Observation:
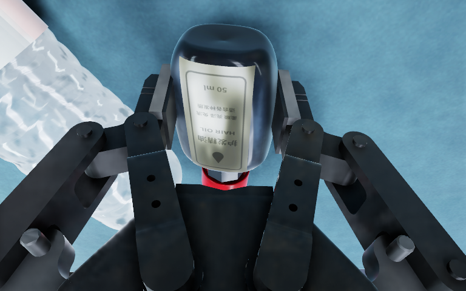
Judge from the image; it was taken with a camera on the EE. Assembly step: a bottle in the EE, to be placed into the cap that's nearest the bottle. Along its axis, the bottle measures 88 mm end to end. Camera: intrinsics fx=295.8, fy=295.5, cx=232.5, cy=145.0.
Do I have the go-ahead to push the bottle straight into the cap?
No. Swing the bottle's rear end 4° to the right, pivoting on its leading end. Shift the bottle 1.9 mm away from the viewer. Then guide it straight in.
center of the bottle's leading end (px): (225, 165)
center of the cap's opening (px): (226, 165)
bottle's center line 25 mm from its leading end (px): (225, 139)
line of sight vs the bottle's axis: 37°
